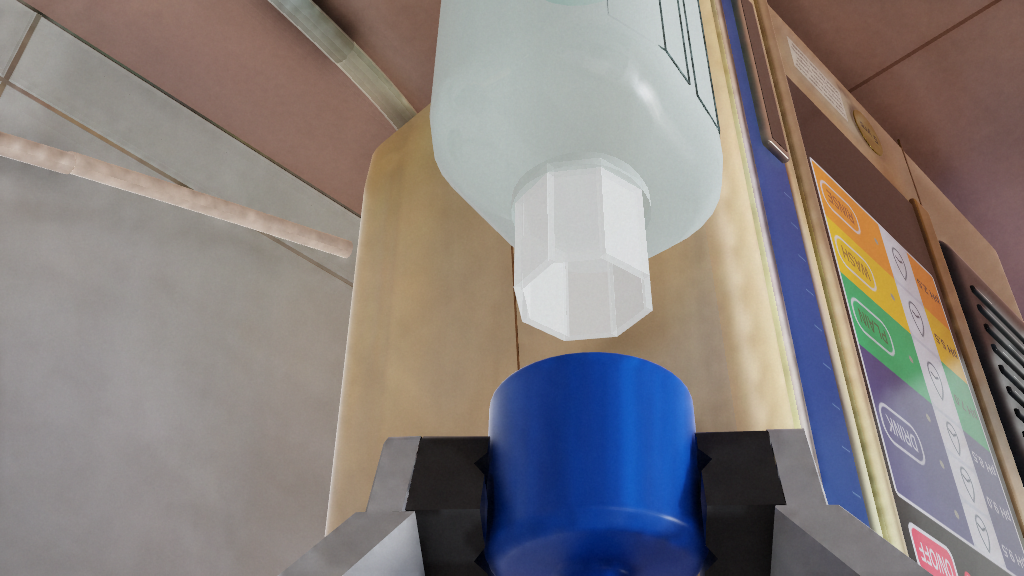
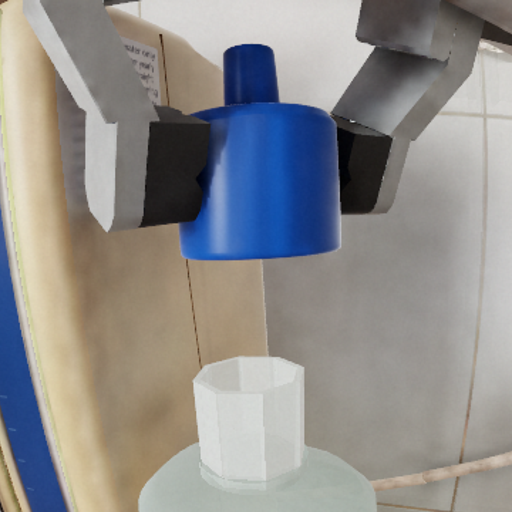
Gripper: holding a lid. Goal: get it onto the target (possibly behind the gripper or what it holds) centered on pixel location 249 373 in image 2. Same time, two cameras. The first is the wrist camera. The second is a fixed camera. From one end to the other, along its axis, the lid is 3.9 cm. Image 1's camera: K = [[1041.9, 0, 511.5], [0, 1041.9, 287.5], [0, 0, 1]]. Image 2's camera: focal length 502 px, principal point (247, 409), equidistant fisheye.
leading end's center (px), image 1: (590, 406)
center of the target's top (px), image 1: (584, 299)
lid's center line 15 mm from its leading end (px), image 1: (593, 502)
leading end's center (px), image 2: (261, 251)
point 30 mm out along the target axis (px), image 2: (241, 228)
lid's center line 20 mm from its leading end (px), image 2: (254, 143)
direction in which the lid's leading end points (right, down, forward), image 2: [0.06, 0.92, 0.39]
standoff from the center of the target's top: 26.1 mm
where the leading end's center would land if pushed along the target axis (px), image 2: (267, 384)
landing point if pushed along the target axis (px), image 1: (585, 268)

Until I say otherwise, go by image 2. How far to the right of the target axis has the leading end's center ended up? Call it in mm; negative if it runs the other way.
3.4

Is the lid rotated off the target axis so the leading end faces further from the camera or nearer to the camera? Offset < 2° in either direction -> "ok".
ok

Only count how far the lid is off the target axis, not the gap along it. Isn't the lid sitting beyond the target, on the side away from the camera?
No
